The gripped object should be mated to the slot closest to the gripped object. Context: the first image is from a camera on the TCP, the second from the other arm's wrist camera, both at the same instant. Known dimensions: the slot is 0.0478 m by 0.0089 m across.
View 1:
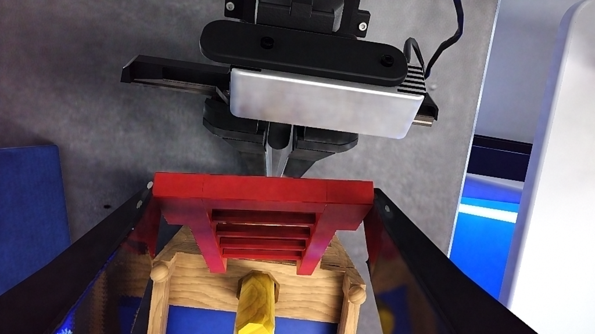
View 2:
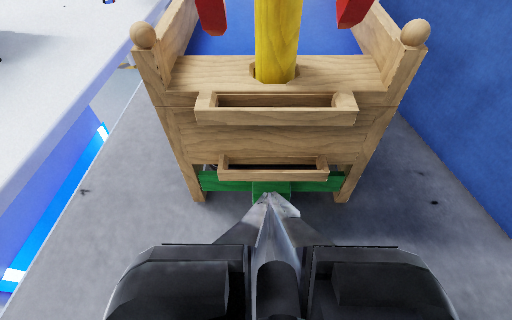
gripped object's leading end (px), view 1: (261, 268)

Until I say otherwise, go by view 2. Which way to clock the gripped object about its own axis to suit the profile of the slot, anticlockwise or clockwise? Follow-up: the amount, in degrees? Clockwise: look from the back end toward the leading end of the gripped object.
clockwise, 5 degrees

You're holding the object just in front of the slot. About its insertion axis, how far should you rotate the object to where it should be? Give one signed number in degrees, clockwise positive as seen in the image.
+5°
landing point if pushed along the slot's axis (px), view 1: (262, 252)
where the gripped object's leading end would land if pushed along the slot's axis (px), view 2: (276, 98)
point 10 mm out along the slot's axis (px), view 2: (276, 75)
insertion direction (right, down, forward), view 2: [0.01, 0.63, 0.77]
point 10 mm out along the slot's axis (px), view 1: (263, 258)
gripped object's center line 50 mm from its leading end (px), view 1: (263, 240)
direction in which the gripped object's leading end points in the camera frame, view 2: [-0.01, 0.17, 0.99]
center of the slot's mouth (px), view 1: (263, 252)
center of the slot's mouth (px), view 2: (275, 98)
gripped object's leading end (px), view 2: (280, 27)

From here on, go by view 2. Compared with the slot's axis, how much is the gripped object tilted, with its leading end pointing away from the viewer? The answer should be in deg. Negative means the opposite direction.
30

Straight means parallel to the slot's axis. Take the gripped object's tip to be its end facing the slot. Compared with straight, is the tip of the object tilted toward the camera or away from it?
The tip is tilted 30° away from the camera.
